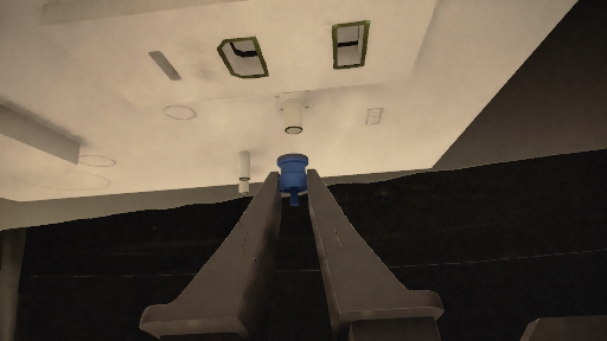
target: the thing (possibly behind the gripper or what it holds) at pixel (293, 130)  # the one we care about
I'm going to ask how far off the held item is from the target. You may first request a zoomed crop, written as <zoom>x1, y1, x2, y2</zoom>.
<zoom>240, 100, 380, 240</zoom>
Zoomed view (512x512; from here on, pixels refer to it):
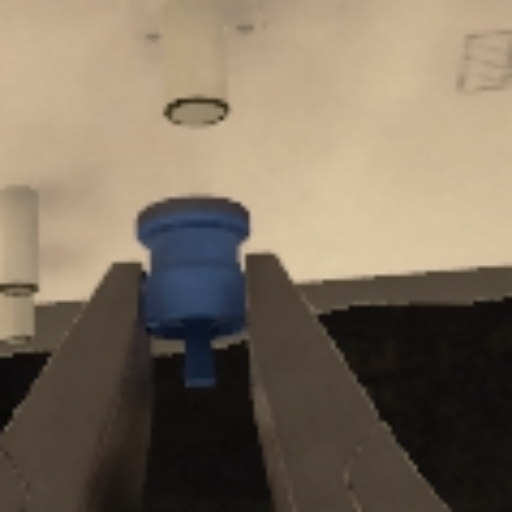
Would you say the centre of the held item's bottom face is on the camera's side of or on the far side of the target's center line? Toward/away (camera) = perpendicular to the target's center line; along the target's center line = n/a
far side
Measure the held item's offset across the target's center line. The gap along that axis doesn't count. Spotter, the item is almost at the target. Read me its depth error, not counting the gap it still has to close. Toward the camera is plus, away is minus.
-3.6 mm
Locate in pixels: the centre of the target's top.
(197, 114)
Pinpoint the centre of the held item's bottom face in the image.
(192, 213)
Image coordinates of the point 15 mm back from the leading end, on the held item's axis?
(197, 325)
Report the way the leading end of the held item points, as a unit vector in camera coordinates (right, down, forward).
[-0.05, -0.95, 0.31]
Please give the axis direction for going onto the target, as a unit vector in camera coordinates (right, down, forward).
[-0.05, -0.95, 0.30]
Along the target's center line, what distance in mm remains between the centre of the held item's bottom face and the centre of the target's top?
12.2 mm
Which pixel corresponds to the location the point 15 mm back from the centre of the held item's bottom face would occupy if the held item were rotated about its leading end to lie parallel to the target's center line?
(197, 326)
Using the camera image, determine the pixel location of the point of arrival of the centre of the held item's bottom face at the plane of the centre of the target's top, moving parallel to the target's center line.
(188, 126)
